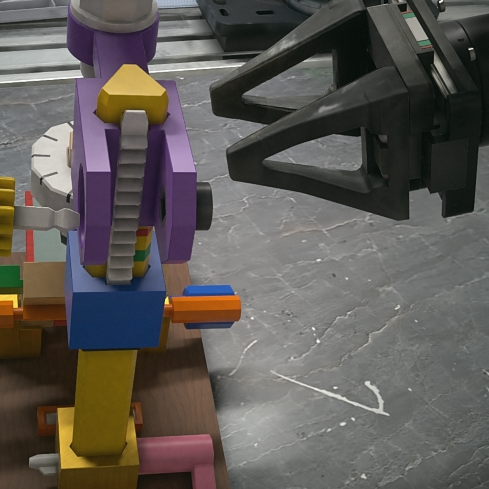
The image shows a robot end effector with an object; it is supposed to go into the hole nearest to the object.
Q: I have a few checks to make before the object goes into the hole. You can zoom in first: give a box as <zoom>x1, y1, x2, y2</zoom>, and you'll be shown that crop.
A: <zoom>0, 90, 280, 370</zoom>
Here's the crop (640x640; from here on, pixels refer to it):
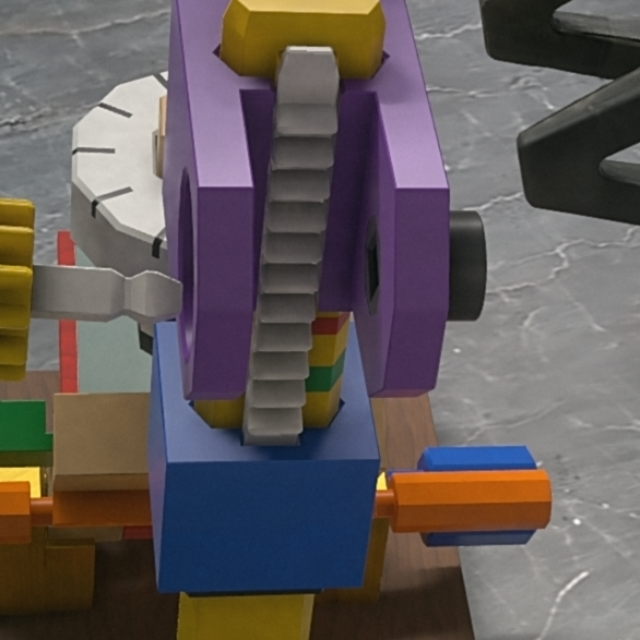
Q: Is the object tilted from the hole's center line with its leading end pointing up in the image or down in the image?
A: Down
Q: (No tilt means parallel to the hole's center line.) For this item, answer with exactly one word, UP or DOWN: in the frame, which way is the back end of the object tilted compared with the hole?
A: UP
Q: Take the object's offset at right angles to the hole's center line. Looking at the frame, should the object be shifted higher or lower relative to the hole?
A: Higher
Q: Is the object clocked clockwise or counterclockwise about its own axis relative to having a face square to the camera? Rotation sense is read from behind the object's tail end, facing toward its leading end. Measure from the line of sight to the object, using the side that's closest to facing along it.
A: Counterclockwise
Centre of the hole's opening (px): (372, 265)
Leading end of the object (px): (181, 300)
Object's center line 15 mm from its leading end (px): (78, 293)
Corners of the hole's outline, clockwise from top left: (375, 233), (378, 282), (370, 297), (367, 250)
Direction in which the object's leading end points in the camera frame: [0.97, 0.05, 0.24]
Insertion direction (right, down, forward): [0.97, -0.01, 0.23]
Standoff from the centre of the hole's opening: 28.8 mm
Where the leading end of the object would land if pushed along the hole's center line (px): (372, 299)
